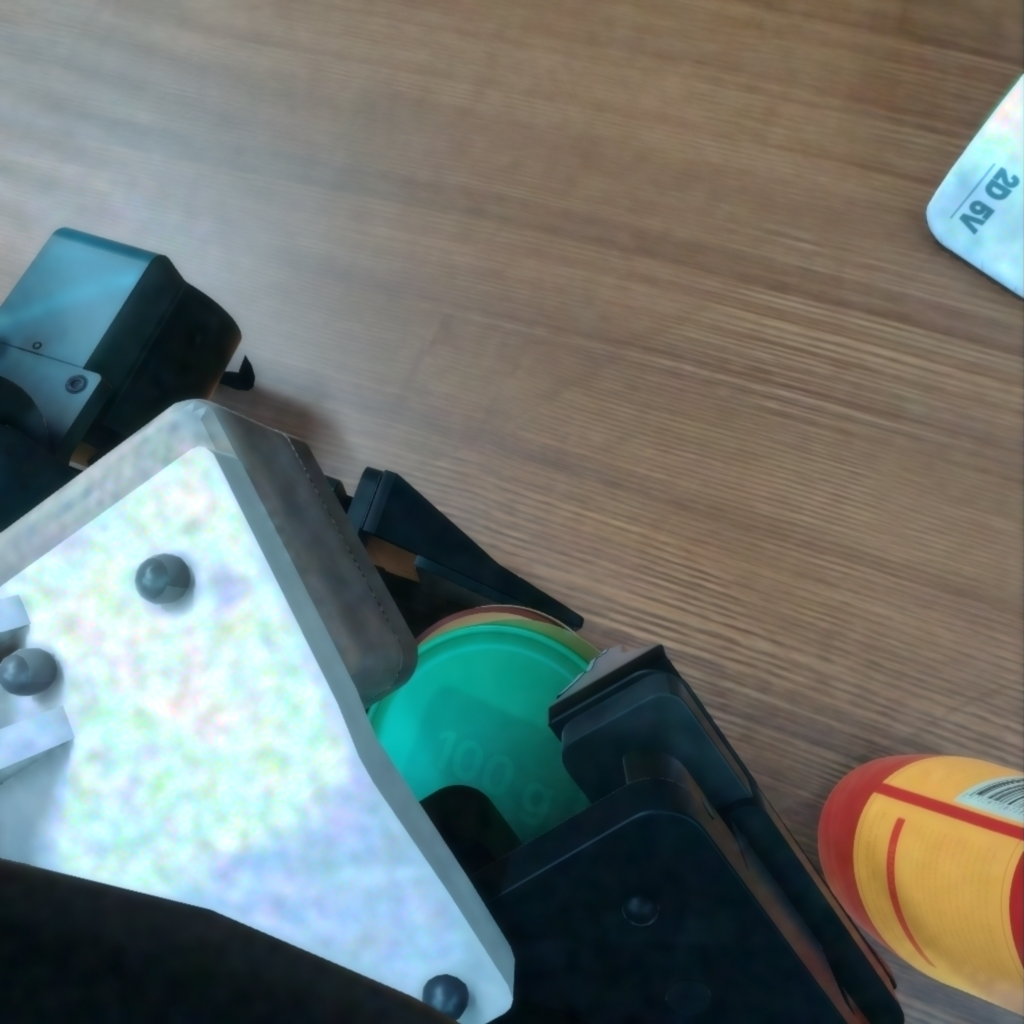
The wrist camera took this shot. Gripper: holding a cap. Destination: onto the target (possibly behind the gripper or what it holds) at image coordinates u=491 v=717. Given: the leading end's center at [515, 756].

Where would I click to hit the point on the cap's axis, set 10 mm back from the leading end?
[504, 764]
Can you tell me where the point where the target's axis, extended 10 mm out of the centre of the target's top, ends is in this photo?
[488, 717]
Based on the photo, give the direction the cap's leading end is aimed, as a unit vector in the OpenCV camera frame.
[0.27, 0.10, 0.96]
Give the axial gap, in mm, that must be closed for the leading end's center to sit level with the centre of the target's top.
Hard to tell from nearly end-on: probably 5 to 28 mm. A look from the side would help.
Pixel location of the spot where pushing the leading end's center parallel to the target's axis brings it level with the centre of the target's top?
[517, 755]
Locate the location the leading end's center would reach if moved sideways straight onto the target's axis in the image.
[488, 717]
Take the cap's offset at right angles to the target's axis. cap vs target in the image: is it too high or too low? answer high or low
low
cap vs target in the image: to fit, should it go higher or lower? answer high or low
high
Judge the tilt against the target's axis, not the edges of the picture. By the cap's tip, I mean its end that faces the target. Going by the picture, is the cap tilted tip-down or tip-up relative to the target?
tip-up
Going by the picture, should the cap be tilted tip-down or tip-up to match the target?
tip-down
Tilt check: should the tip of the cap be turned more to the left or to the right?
left
